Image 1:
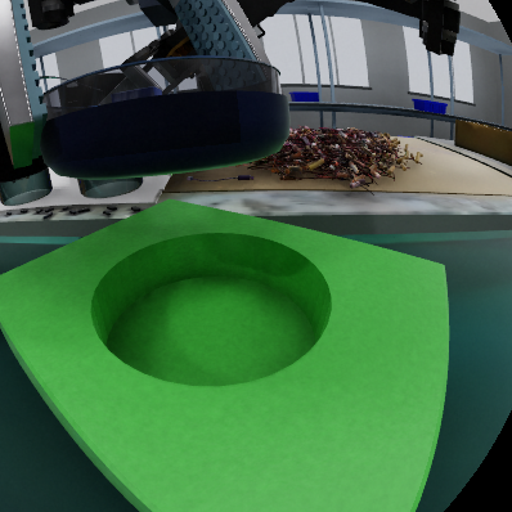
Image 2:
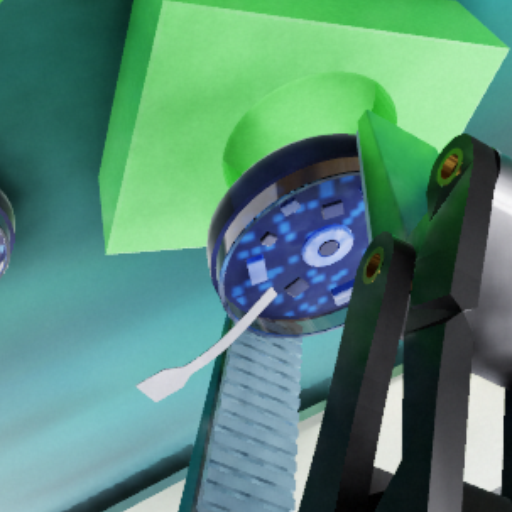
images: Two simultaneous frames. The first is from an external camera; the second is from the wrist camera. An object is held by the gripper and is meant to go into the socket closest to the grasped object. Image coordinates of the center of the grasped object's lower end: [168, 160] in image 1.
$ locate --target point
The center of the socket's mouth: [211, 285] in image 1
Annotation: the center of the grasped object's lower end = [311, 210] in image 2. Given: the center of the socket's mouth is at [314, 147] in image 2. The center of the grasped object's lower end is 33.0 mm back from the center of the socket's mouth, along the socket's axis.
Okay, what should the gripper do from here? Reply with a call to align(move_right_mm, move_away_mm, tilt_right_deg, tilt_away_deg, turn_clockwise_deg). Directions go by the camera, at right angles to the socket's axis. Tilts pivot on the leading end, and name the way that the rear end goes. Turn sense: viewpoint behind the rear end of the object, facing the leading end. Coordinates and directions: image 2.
align(9.8, 11.5, 0, 5, 0)
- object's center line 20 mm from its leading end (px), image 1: [158, 88]
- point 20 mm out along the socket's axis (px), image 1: [208, 218]
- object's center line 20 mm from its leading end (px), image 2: [334, 260]
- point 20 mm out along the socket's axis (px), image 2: [334, 186]
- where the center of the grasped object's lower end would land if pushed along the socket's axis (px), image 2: [279, 140]
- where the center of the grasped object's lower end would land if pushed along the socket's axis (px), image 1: [179, 264]
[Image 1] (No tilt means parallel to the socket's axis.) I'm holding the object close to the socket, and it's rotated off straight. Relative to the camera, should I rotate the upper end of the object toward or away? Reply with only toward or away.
toward
